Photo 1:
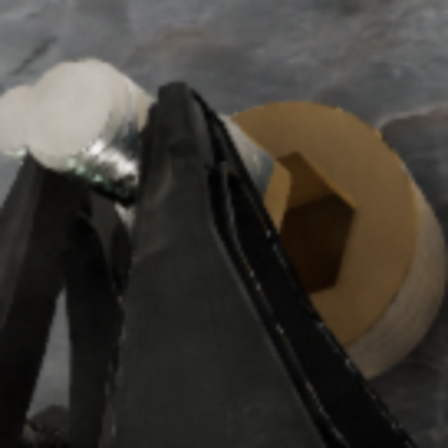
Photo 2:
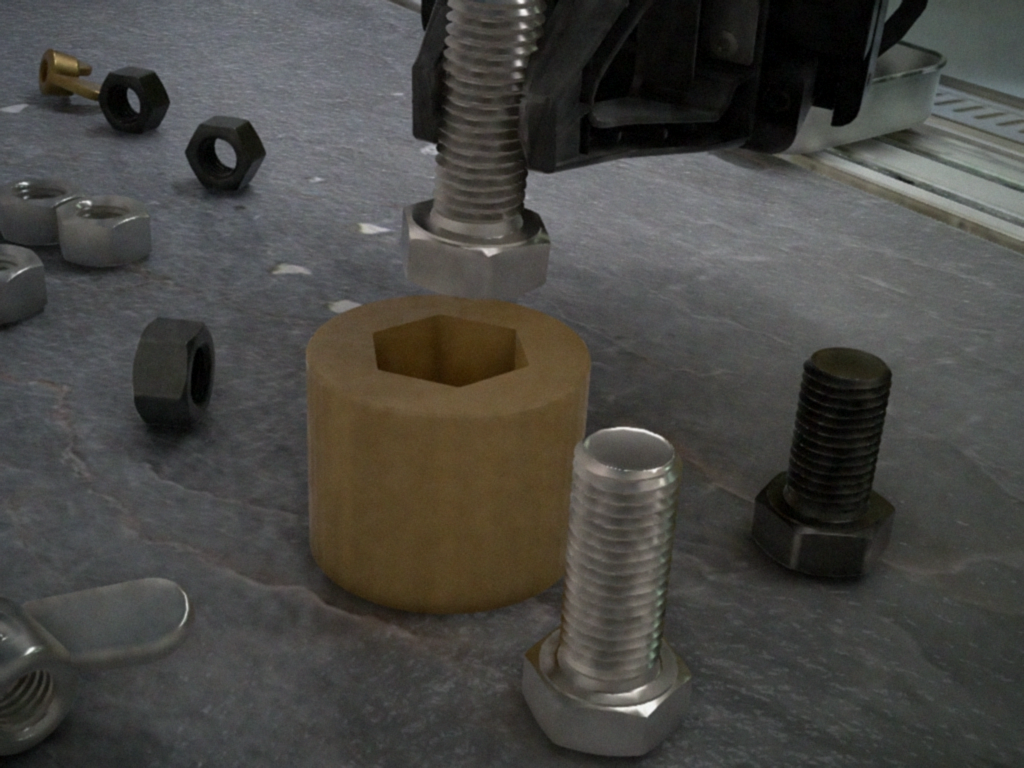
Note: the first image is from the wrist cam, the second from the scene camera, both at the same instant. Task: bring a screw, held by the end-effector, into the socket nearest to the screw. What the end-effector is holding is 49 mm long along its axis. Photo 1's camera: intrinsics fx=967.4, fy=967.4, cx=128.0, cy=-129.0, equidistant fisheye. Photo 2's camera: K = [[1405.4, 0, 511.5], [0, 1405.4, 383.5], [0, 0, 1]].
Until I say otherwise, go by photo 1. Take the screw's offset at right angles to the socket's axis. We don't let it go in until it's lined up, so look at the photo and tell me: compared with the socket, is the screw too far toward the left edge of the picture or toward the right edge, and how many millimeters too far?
Toward the left edge, 4.9 mm
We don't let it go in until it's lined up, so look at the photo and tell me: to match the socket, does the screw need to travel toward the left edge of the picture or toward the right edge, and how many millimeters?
Toward the right edge, 4.9 mm
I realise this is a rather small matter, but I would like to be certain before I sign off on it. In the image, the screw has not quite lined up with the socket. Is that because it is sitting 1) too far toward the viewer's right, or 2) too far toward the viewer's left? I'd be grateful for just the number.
2
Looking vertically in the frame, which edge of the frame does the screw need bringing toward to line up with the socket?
The bottom edge
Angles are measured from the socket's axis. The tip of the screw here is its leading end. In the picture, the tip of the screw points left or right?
right
